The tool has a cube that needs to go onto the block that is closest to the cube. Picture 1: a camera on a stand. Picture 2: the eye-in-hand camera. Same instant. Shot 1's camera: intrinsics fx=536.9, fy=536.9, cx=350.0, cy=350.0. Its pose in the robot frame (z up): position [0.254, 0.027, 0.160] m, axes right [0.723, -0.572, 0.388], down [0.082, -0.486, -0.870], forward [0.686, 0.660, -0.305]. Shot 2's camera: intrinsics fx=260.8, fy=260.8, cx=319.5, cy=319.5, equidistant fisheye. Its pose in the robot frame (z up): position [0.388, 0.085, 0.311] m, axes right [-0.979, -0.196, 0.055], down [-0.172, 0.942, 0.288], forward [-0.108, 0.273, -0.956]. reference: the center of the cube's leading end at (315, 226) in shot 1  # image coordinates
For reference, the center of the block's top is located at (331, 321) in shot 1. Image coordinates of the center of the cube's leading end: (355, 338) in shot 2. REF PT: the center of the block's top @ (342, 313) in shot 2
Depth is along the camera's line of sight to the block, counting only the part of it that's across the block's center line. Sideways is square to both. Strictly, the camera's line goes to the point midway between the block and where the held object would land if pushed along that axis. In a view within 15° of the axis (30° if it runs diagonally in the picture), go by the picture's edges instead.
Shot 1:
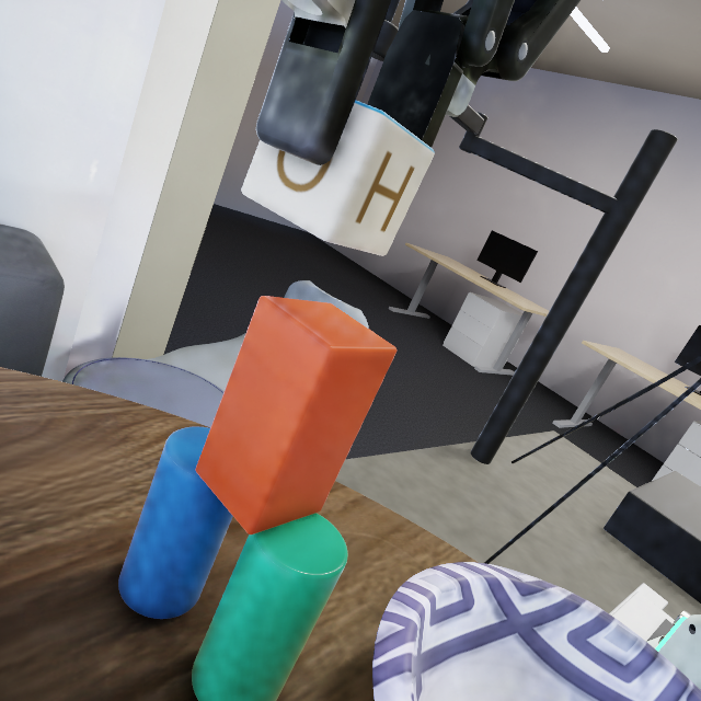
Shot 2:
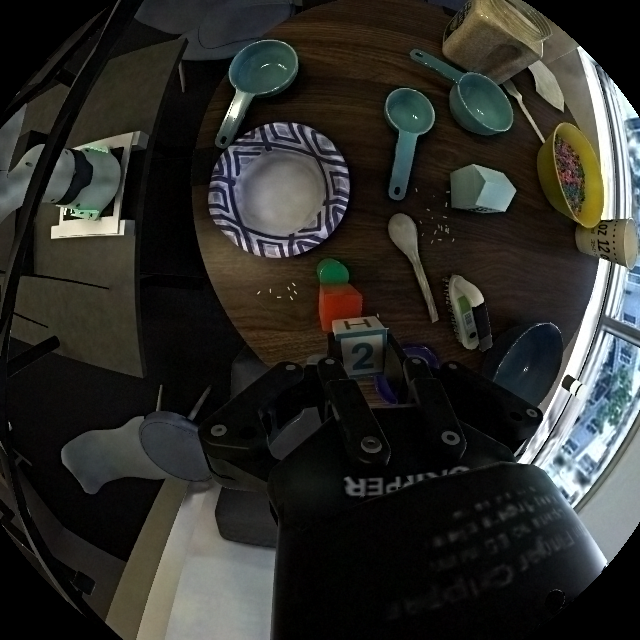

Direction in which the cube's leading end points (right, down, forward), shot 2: [-0.02, -0.28, 0.96]

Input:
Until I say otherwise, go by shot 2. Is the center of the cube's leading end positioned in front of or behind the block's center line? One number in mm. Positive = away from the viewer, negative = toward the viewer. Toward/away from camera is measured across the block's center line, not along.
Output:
14

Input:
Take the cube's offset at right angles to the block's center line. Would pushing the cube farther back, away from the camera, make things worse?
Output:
Yes

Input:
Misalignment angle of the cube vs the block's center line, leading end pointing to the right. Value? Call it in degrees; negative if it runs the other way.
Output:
1

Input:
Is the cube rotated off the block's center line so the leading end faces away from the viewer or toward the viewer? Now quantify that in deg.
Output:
Away, 2°

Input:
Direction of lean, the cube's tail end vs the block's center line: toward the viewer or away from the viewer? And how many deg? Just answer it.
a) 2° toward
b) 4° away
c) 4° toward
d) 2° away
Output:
a
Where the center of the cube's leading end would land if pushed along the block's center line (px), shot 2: (350, 328)
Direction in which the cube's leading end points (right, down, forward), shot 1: [-0.42, 0.86, 0.28]
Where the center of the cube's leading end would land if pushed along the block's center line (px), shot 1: (286, 300)
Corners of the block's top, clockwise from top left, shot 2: (324, 293), (363, 295), (359, 332), (322, 331)
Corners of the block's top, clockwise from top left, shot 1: (258, 293), (331, 301), (400, 348), (330, 347)
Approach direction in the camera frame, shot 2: [-0.05, -0.29, 0.96]
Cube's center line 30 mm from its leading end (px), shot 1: (363, 114)

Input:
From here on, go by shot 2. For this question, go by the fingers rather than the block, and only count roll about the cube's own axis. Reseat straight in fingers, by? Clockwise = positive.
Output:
+8°

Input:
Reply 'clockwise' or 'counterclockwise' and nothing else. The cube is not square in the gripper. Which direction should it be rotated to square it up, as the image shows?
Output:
clockwise

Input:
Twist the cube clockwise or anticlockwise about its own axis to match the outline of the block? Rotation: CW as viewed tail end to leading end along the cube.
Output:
Clockwise
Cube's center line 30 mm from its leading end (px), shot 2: (362, 355)
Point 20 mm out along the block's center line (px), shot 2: (346, 321)
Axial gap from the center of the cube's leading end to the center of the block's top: 22 mm
